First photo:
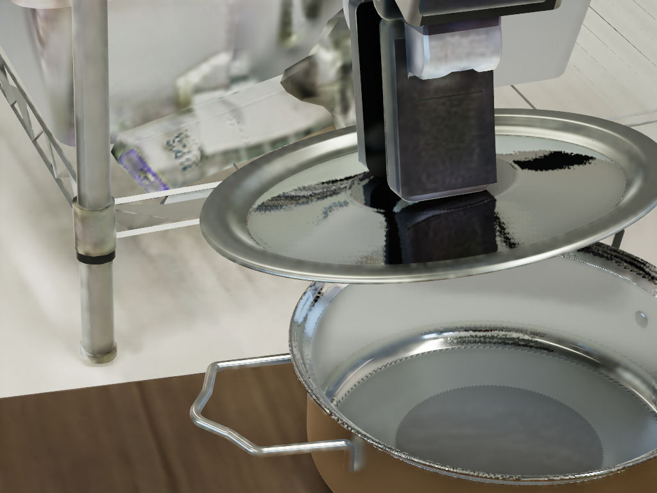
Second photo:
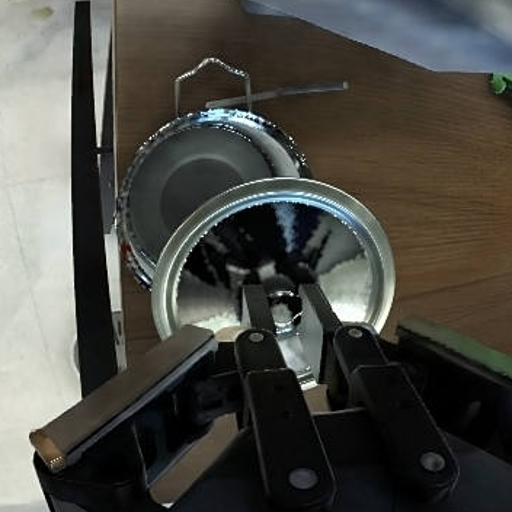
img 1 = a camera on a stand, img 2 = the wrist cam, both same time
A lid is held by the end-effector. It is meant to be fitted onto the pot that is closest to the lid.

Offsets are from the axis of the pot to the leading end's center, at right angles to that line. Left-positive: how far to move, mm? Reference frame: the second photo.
9.2 mm
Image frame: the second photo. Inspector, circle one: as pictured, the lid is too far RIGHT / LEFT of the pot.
Right
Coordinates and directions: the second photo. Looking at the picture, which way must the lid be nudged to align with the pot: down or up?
Up
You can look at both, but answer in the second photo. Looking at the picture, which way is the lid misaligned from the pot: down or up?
Down
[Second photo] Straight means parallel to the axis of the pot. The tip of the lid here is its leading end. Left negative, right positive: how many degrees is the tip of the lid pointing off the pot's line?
13.5°
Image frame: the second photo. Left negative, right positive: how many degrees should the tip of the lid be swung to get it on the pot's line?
-13.5°
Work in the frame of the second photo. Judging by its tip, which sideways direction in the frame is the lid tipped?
Right
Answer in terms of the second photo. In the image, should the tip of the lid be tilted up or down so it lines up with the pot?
down
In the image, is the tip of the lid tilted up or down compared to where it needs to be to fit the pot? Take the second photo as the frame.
up
